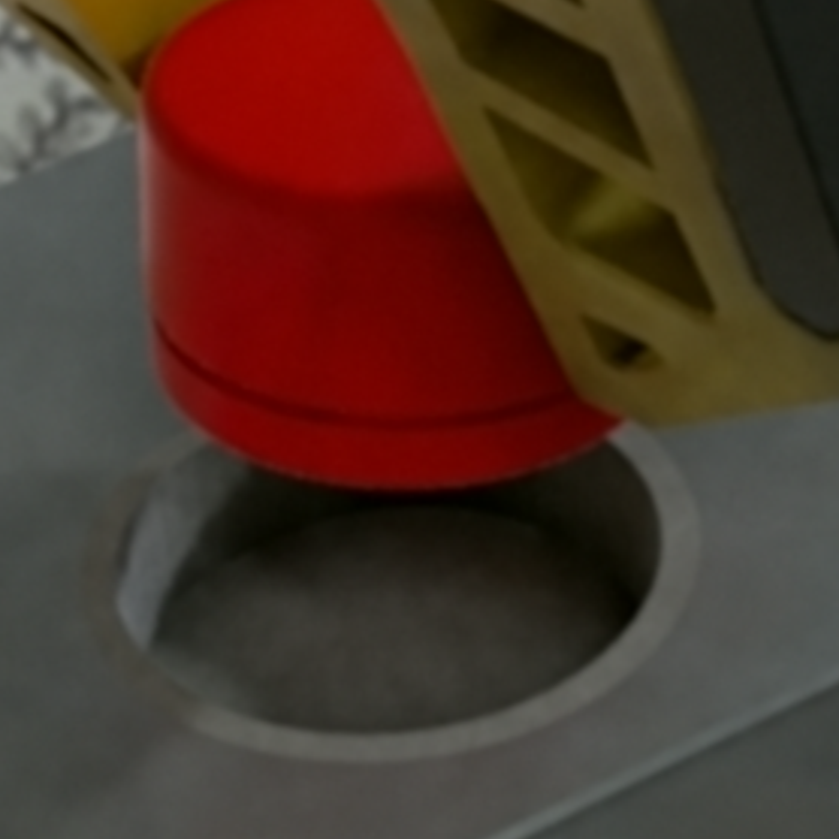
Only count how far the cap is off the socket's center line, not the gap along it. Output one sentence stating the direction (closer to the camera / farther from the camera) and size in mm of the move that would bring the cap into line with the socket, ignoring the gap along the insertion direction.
Move it 5.4 mm closer to the camera.
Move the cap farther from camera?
No
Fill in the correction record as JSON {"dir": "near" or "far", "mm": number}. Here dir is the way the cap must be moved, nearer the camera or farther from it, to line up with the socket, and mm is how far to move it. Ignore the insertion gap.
{"dir": "near", "mm": 5.4}
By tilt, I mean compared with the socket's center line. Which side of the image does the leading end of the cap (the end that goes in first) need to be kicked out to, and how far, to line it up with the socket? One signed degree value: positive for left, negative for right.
-4°
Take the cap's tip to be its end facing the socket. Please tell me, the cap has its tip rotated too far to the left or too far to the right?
Too far to the left.
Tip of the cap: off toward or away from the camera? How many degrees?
Toward, 3°
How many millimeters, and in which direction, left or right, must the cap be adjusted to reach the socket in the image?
2.3 mm, left
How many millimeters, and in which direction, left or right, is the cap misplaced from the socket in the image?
2.3 mm, right
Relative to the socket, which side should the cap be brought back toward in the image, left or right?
Left
